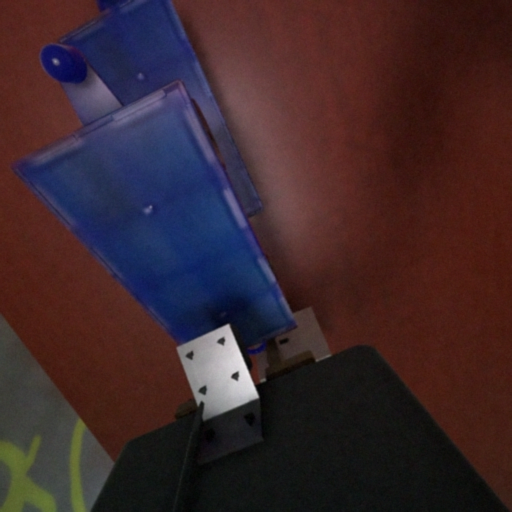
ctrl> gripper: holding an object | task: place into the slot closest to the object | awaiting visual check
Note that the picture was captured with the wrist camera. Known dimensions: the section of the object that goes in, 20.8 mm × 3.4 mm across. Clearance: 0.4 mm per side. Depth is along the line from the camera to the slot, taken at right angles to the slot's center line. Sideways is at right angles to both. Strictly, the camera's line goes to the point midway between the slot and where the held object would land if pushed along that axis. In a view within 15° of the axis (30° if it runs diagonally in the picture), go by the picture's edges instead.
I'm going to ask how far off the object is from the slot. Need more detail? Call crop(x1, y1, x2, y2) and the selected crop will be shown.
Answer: crop(180, 280, 300, 400)
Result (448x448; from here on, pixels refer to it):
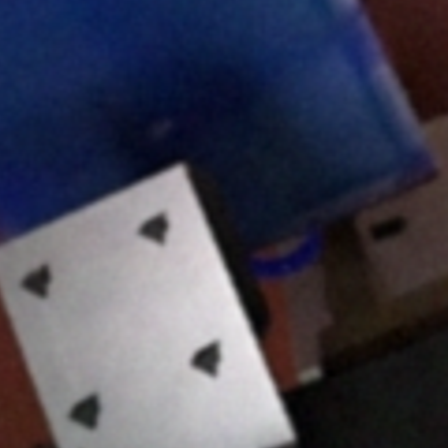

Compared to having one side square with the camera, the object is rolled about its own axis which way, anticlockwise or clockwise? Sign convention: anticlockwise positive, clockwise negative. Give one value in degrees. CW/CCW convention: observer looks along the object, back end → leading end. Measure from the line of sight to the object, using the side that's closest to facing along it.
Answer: -19

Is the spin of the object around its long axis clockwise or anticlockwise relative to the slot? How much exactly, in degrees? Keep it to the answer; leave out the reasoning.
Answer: Anticlockwise, 1°

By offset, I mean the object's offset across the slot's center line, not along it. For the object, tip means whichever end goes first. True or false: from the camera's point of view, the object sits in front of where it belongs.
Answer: True

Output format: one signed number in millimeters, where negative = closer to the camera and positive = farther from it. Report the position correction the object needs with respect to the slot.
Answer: 9.8

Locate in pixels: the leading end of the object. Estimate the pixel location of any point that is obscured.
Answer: (292, 269)

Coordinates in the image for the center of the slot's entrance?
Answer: (355, 240)

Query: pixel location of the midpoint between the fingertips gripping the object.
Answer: (278, 235)

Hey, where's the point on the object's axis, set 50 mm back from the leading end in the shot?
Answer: (189, 115)

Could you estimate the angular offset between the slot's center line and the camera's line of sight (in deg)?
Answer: 37°

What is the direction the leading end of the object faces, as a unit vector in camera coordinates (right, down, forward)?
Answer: [0.37, 0.75, 0.55]

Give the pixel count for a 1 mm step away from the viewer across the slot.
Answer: 3.7

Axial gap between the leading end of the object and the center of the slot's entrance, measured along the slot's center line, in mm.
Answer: 17.2 mm

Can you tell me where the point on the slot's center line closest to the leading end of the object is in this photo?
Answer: (329, 197)

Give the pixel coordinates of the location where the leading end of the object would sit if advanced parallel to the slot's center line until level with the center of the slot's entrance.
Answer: (321, 311)
